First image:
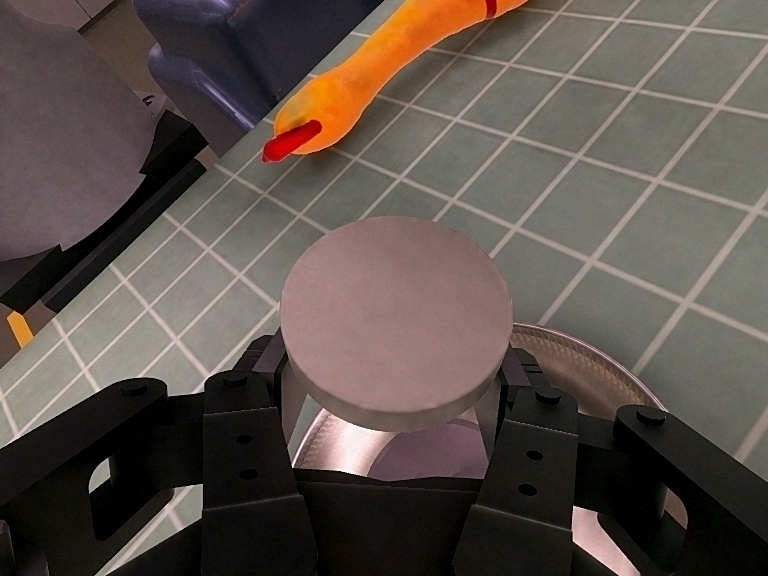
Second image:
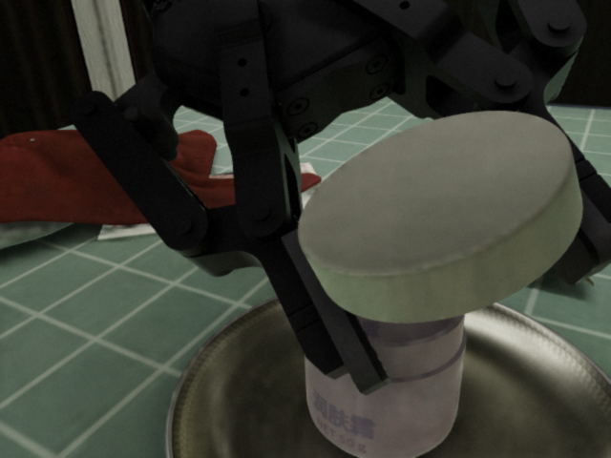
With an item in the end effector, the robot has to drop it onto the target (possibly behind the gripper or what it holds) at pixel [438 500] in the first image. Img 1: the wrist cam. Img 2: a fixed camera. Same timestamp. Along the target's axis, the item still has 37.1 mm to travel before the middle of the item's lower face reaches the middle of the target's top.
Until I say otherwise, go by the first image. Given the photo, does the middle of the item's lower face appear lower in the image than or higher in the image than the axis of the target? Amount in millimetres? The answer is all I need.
higher, 30.8 mm
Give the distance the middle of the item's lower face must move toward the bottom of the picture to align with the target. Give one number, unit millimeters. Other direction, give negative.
30.8
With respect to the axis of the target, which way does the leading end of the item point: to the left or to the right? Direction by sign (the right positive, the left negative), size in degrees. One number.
-23
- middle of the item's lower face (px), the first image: (395, 327)
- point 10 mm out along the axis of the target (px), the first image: (426, 489)
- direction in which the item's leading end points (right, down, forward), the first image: [-0.01, 0.57, 0.82]
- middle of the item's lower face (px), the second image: (437, 226)
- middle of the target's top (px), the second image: (384, 295)
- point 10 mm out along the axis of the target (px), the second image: (385, 265)
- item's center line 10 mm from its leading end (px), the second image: (422, 186)
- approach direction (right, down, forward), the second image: [0.04, 0.89, 0.45]
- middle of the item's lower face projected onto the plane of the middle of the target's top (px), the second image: (426, 367)
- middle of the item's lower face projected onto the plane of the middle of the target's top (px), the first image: (440, 390)
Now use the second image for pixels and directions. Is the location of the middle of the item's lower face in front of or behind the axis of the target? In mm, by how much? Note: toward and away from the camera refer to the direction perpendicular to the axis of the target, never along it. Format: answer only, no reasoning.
in front, 28.6 mm
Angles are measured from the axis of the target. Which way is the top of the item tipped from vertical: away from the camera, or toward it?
toward
